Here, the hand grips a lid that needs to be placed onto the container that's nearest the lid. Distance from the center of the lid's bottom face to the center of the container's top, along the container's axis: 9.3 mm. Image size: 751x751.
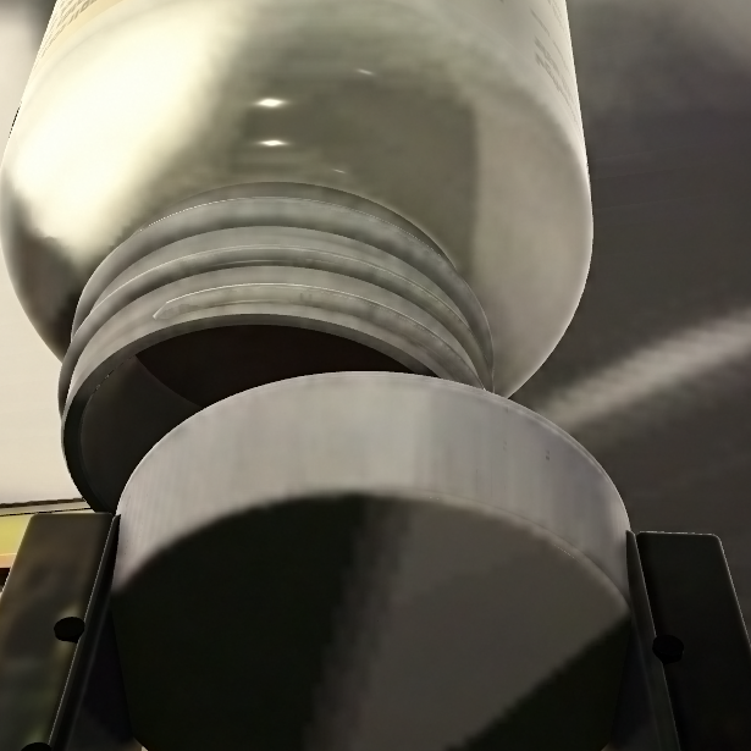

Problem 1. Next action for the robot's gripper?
Tilt the lid's rear end 4° further from the camera, pivoting on its leading end. Move the lid 8.5 mm to the left. Then push it straight on.
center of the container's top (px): (271, 461)
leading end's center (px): (371, 558)
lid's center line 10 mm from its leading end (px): (368, 665)
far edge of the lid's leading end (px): (355, 710)
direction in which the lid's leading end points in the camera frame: [0.03, -0.64, 0.77]
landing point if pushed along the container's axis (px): (375, 465)
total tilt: 4°
